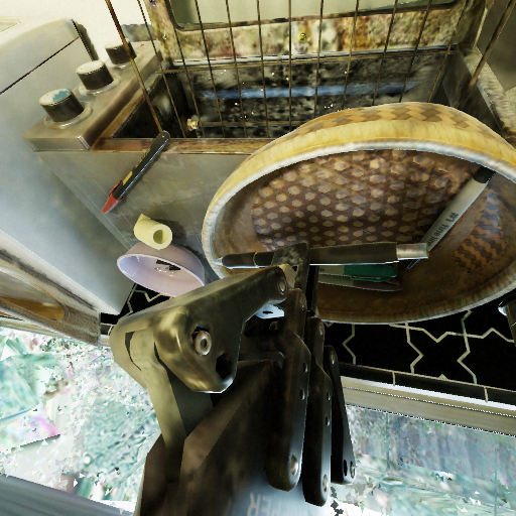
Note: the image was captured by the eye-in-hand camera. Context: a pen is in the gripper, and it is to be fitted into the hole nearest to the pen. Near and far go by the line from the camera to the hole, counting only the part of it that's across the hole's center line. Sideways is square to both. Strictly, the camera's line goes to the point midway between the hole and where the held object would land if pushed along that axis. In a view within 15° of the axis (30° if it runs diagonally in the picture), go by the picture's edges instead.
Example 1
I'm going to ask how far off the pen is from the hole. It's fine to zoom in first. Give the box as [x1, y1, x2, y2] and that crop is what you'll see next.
[120, 200, 240, 320]
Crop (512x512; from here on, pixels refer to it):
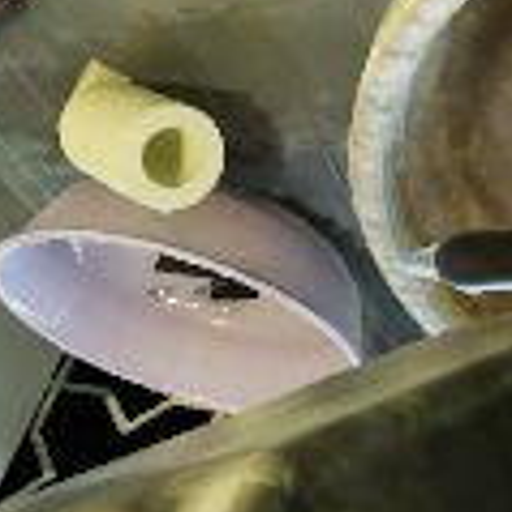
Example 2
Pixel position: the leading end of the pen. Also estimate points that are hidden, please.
(399, 263)
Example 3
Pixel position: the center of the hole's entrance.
(173, 157)
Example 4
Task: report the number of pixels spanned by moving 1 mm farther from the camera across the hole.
3.8
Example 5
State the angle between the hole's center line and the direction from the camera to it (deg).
26
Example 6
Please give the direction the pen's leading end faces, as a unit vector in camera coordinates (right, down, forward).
[-0.76, 0.04, 0.65]
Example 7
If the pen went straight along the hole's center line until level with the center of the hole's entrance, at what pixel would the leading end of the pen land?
(171, 158)
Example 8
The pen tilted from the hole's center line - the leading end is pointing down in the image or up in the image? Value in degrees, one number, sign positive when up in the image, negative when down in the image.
-18
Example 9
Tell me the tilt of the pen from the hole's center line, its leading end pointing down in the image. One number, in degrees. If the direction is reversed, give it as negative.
18
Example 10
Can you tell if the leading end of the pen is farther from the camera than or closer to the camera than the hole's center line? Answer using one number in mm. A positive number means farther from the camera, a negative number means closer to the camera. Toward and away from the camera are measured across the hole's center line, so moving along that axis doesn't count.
-0.2
